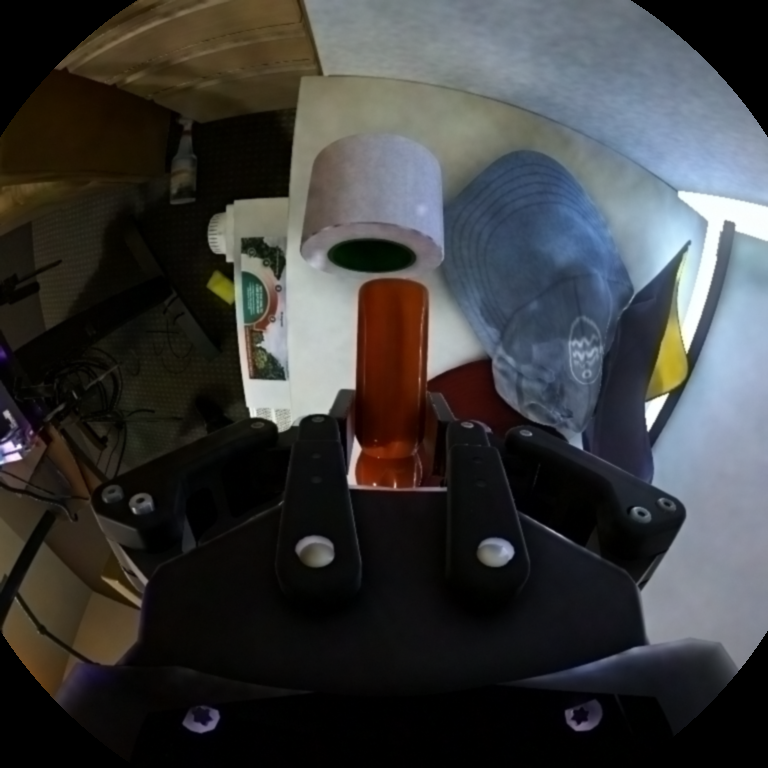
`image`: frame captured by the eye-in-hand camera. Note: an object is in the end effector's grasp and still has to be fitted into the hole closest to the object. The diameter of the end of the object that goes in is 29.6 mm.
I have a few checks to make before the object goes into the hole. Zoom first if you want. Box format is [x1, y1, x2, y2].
[200, 160, 600, 560]
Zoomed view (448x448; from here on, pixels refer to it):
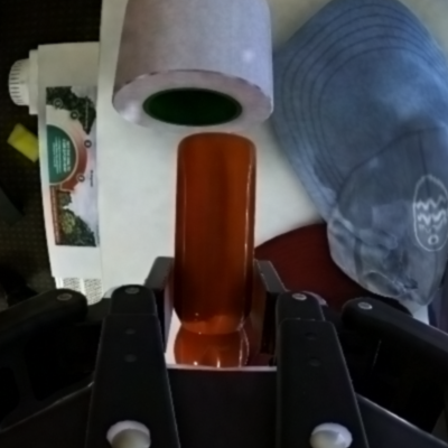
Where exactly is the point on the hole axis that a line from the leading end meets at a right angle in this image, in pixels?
(190, 141)
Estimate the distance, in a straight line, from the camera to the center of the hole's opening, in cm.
14.3 cm
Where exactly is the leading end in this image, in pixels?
(217, 138)
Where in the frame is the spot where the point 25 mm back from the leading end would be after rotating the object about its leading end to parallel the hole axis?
(215, 204)
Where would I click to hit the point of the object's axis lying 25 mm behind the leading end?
(215, 204)
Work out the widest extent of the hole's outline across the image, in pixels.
89
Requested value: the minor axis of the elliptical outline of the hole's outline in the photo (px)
34
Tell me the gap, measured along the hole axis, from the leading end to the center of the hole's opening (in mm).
13.5
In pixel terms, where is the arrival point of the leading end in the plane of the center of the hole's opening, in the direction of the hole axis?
(218, 106)
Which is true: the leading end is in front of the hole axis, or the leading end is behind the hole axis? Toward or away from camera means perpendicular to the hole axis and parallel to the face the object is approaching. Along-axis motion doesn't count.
In front
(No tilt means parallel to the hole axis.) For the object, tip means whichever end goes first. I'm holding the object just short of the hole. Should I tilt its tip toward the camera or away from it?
Away from the camera.
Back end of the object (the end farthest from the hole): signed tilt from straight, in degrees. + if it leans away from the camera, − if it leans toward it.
6°
